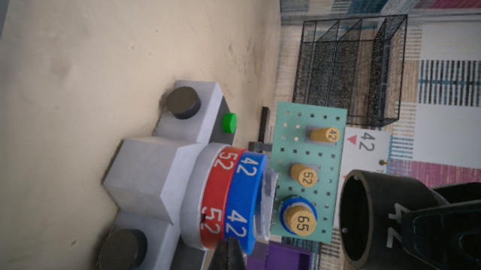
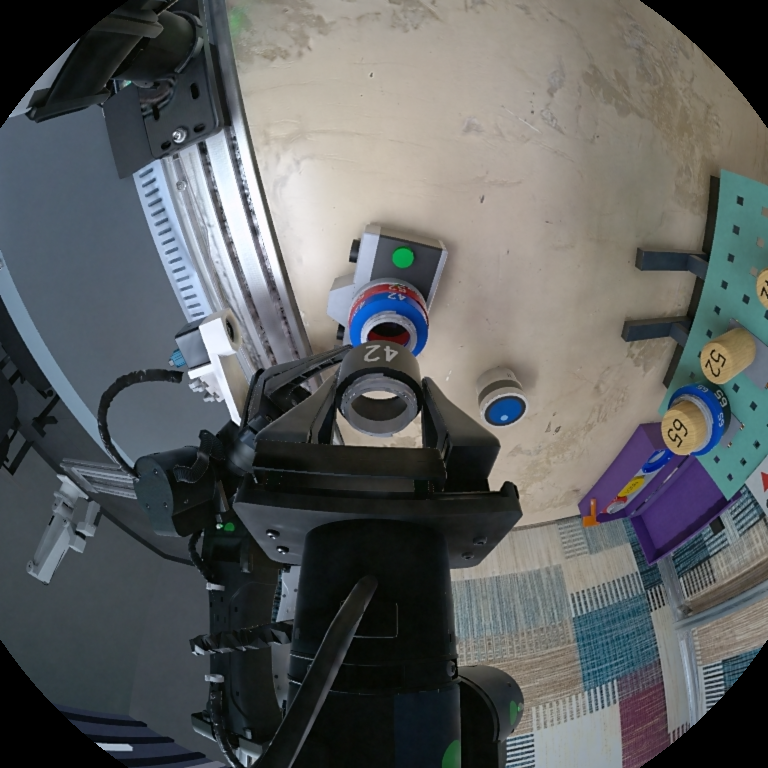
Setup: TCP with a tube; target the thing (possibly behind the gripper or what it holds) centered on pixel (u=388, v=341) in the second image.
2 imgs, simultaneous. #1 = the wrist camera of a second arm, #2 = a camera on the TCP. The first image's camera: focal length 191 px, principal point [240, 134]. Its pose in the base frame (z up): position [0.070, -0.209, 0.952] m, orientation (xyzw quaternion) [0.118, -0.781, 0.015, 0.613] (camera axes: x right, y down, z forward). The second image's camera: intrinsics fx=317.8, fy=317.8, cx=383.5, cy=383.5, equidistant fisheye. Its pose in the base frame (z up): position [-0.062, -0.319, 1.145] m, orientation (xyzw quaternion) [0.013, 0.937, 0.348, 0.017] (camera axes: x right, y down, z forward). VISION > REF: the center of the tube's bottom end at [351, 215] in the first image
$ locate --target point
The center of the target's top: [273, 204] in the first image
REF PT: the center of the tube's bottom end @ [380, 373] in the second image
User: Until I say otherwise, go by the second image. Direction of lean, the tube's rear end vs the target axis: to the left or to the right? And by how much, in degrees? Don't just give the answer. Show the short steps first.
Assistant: Leading end at [380, 373]
30 mm back along its center line: [379, 407]
If it were straight, that would be at [378, 407]
The difference has a component of 0.8 px to the right
At about 1.8 px/mm, that's 0.8 / 1.8 = 0.4 mm
Its rear end leans asin(0.4 / 30) = 1° that way, so its leading end points to the left
=> right, 1°
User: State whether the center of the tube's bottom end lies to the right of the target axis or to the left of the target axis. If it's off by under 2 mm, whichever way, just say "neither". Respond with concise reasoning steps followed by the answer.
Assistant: Leading end at [380, 373], target at [388, 341]
Gap along the axis ≈ 41.9 mm
Pushed straight on, it lands at [381, 337]
Its miss has a component of 6.9 px to the left
Scale that way ≈ 1.36 px/mm
Offset = 6.9 / 1.36 = 5.1 mm
=> left
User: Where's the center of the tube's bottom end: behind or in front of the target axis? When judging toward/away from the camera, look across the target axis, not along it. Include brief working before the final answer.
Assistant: The second image: leading end at [380, 373], target at [388, 341]
The first image: leading end at [351, 215], target at [273, 204]
Let g be the gap along the axis, d the offset away from the second image's camera, and s the offset to the right in the second image
s ≈ -5.1 mm
In the second image it looks 20.1 mm out along the axis: 0.55 g + 0.84 d + 0.02 s = 20.1
In the first image it looks 41.7 mm out along the axis: 1.0 g + 0.03 s = 41.7
Solving: g = 41.9 mm, d = -3.4 mm
=> in front
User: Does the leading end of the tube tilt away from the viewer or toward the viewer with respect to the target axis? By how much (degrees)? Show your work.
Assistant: Leading end at [380, 373]
30 mm back along its center line: [379, 407]
If it were straight, that would be at [378, 407]
The difference has a component of 0.3 px toward the viewer
At about 1.27 px/mm, that's 0.3 / 1.27 = 0.2 mm
Its rear end leans asin(0.2 / 30) = 0° that way
=> 0°
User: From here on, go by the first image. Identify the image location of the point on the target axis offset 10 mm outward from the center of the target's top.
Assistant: [290, 207]
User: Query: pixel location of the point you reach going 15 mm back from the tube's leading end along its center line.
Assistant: [382, 221]
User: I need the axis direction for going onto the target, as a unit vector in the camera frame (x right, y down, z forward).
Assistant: [-0.96, -0.12, 0.25]
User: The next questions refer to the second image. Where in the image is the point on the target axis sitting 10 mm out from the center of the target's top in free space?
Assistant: [388, 349]
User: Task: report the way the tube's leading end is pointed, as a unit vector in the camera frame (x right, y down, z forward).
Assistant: [0.01, -0.65, 0.76]
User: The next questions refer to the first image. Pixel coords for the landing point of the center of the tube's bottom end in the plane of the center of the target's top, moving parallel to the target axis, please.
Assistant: [274, 199]
